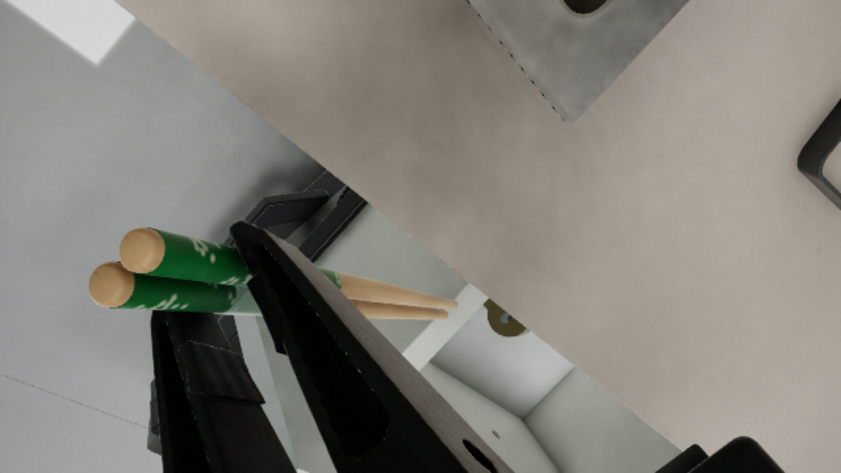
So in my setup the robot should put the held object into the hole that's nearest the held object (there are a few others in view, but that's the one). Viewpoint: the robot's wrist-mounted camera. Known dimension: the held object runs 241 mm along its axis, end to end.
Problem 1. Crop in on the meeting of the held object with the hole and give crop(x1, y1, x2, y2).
crop(390, 250, 540, 400)
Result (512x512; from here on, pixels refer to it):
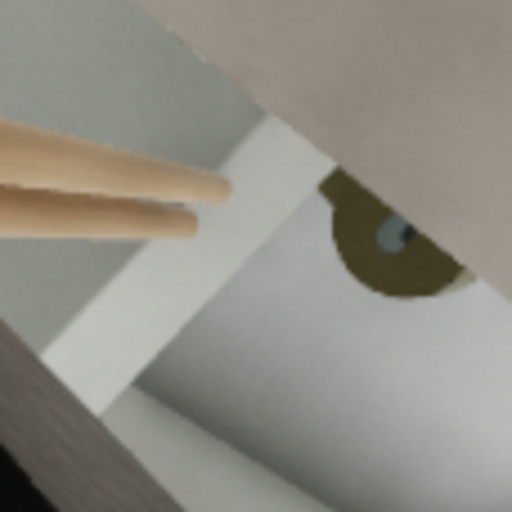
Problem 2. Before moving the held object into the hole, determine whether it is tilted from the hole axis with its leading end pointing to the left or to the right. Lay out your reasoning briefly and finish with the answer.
Leading end at (201, 207)
50 mm back along its center line: (123, 196)
If it were straight, that would be at (100, 200)
The difference has a component of 23.4 px to the right
At about 7.31 px/mm, that's 23.4 / 7.31 = 3.2 mm
Its rear end leans asin(3.2 / 50) = 4° that way, so its leading end points to the left
Final answer: left
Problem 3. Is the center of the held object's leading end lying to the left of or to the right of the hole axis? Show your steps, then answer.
Leading end at (201, 207), hole at (403, 224)
Gap along the axis ≈ 129.7 mm
Pushed straight in, it lands at (364, 217)
Its miss has a component of 38.9 px to the left
Scale that way ≈ 4.71 px/mm
Offset = 38.9 / 4.71 = 8.3 mm
Final answer: left
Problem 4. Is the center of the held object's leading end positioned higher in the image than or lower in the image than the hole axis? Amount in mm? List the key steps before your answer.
Leading end at (201, 207), hole at (403, 224)
Gap along the axis ≈ 129.7 mm
Pushed straight in, it lands at (364, 217)
Its miss has a component of 7.6 px toward the top of the picture
Scale that way ≈ 4.79 px/mm
Offset = 7.6 / 4.79 = 1.6 mm
Final answer: higher, 1.6 mm
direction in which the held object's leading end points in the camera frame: [0.25, 0.14, 0.96]
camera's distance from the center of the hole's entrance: 44.9 cm
